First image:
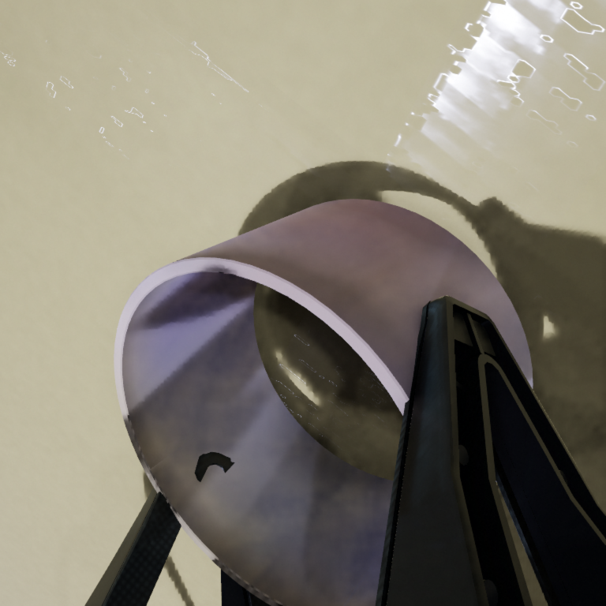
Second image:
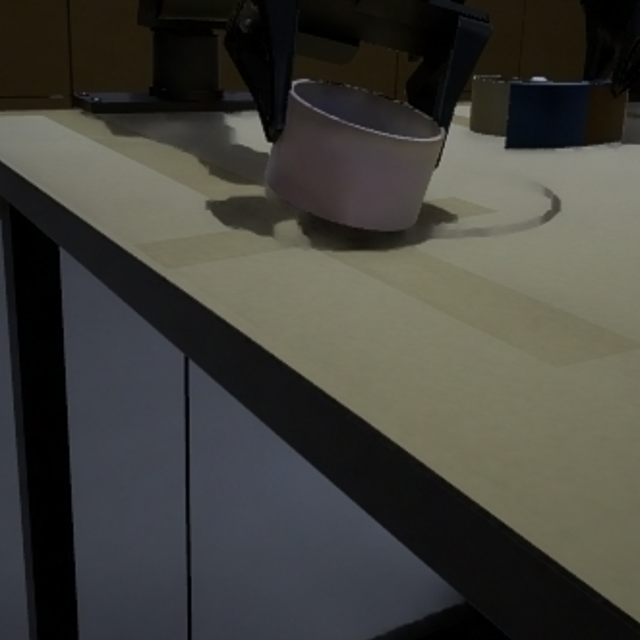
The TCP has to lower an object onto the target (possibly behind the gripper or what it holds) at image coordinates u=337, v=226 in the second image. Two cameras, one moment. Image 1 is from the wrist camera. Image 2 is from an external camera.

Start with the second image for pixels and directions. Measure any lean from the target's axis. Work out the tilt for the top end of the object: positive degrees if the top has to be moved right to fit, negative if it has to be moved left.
-13.8°

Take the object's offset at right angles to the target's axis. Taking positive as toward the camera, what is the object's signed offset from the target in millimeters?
-0.9 mm

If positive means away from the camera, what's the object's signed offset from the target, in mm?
+0.9 mm

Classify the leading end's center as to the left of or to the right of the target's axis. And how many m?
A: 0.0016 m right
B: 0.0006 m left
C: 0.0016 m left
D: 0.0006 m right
A

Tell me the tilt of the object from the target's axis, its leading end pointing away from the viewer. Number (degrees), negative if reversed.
7.3

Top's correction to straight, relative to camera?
7.3° away from the camera.
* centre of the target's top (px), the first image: (385, 322)
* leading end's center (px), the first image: (368, 355)
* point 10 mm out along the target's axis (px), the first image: (378, 339)
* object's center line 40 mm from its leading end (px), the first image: (275, 435)
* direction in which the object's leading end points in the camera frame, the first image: [0.57, -0.35, 0.74]
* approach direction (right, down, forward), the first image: [0.33, -0.42, 0.85]
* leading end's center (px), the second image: (341, 195)
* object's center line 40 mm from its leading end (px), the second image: (363, 123)
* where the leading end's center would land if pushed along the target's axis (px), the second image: (340, 226)
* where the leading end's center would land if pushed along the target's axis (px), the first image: (381, 327)
